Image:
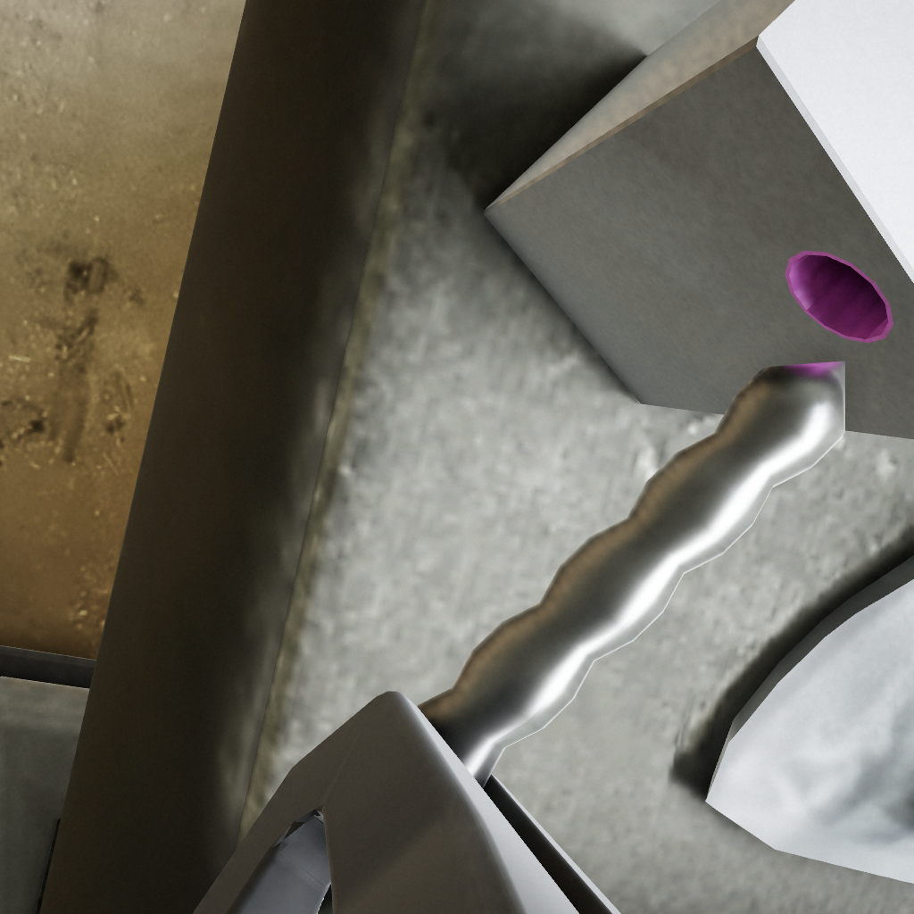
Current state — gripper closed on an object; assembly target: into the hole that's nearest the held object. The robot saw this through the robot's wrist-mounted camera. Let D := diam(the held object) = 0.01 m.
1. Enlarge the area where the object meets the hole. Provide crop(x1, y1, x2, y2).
crop(484, 150, 914, 580)
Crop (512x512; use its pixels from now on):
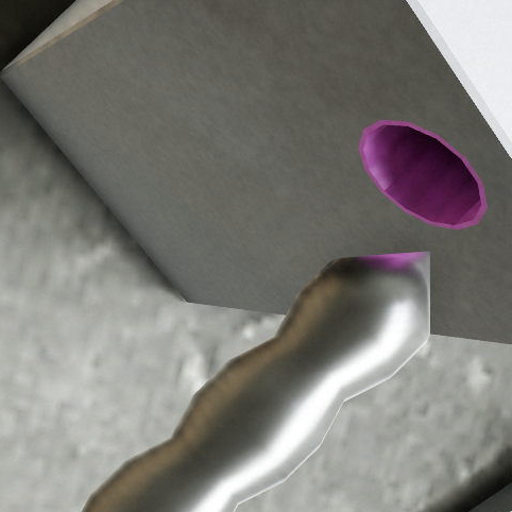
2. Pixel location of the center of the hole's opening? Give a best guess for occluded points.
[419, 175]
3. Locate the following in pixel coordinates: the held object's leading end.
[430, 251]
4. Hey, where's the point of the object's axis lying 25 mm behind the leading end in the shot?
[212, 462]
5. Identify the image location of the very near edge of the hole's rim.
[446, 145]
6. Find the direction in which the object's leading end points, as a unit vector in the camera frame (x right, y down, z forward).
[0.72, -0.70, 0.01]
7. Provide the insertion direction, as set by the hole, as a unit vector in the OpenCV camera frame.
[0.71, -0.70, 0.09]
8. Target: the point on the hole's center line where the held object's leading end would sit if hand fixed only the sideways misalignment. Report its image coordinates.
[361, 235]
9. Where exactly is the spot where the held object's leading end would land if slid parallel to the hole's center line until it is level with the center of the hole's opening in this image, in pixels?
[493, 186]
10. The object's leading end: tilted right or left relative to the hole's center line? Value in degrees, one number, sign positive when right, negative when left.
1
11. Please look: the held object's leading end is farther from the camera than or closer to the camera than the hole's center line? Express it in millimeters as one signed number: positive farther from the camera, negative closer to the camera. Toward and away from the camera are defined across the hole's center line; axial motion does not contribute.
-5.5
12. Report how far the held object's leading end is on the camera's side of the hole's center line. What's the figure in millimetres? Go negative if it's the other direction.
5.5
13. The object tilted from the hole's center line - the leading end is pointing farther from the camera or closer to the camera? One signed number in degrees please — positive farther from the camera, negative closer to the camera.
-4
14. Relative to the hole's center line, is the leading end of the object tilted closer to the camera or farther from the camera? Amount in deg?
closer, 4 degrees
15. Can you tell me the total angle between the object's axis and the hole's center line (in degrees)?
5 degrees
